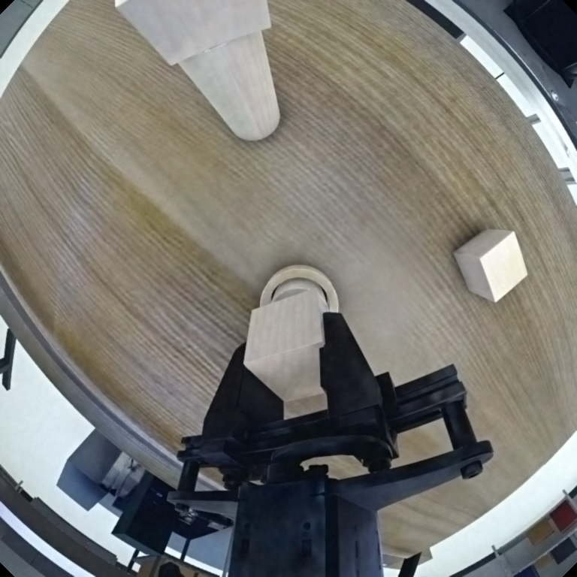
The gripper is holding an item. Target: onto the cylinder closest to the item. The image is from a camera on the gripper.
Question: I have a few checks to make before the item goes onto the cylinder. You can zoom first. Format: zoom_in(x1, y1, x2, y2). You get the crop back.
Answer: zoom_in(220, 240, 380, 400)
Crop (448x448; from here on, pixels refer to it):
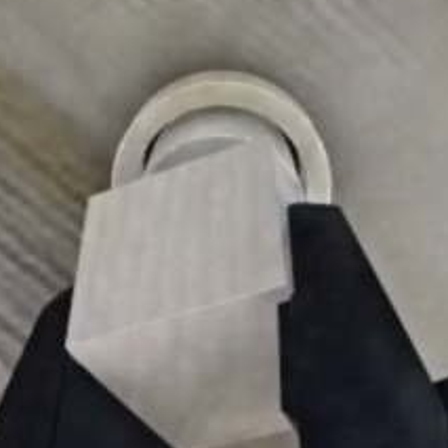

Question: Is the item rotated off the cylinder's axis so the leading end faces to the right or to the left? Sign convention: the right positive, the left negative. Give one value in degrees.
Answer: -3

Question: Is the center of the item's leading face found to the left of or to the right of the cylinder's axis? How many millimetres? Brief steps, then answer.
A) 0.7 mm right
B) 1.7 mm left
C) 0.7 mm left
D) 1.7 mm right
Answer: Leading end at (214, 233), cylinder at (219, 218)
Gap along the axis ≈ 8.5 mm
Pushed straight on, it lands at (215, 215)
Its miss has a component of 4.2 px to the left
Scale that way ≈ 5.97 px/mm
Offset = 4.2 / 5.97 = 0.7 mm
Answer: C

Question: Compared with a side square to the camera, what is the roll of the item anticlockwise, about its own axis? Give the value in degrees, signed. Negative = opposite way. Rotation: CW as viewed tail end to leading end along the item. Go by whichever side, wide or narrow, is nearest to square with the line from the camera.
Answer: +22

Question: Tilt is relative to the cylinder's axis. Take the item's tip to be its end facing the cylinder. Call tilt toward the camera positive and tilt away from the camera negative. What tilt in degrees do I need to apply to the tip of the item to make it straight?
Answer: -23°

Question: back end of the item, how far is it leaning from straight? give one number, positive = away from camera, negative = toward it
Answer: +23°

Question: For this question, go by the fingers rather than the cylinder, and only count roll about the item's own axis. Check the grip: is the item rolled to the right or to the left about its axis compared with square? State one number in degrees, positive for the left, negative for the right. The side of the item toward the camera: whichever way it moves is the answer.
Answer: -5

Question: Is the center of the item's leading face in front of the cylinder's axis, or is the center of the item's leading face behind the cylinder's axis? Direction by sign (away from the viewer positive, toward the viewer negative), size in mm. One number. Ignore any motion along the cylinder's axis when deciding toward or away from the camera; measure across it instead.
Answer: -0.5

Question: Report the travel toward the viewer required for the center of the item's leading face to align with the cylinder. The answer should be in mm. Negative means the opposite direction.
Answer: -0.5

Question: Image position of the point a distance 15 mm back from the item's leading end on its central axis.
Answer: (216, 304)

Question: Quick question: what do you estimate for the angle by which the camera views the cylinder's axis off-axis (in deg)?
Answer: 19

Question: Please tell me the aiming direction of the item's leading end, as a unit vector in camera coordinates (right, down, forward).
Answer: [0.01, -0.58, 0.81]

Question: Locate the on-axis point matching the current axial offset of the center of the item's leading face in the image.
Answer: (219, 236)

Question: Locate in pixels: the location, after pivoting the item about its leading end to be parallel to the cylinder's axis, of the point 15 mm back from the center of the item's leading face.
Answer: (212, 270)
